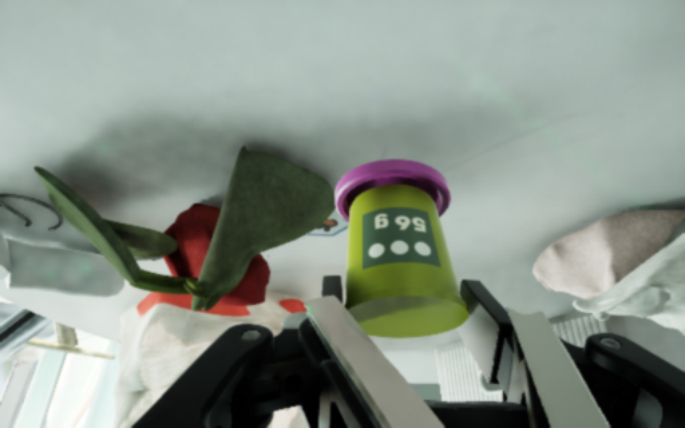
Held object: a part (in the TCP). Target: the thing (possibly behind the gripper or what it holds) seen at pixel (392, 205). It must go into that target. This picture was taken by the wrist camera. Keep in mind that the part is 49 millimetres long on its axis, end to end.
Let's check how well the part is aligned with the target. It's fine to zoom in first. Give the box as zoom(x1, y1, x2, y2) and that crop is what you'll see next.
zoom(300, 140, 560, 400)
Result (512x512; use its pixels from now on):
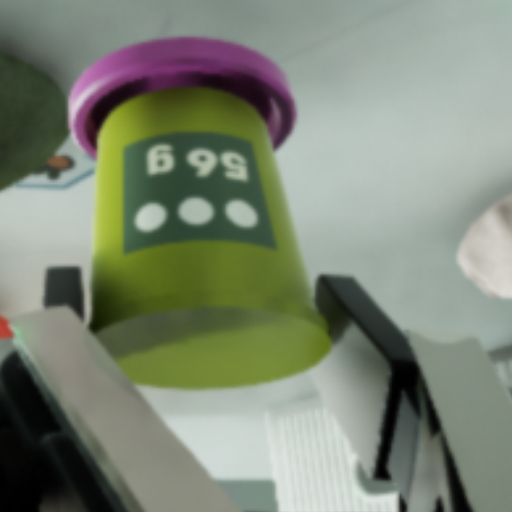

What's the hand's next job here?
Swing the part's tail end 2° further from the camera, pivoting on its leading end. Then slide it straight in.
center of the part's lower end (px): (181, 134)
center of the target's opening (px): (181, 129)
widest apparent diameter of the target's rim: 192 px
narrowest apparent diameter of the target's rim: 101 px
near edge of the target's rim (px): (179, 73)
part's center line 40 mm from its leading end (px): (192, 306)
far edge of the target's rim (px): (183, 175)
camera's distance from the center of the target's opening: 18.6 cm
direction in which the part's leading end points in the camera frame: [0.01, -0.84, 0.54]
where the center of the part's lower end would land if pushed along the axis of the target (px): (181, 129)
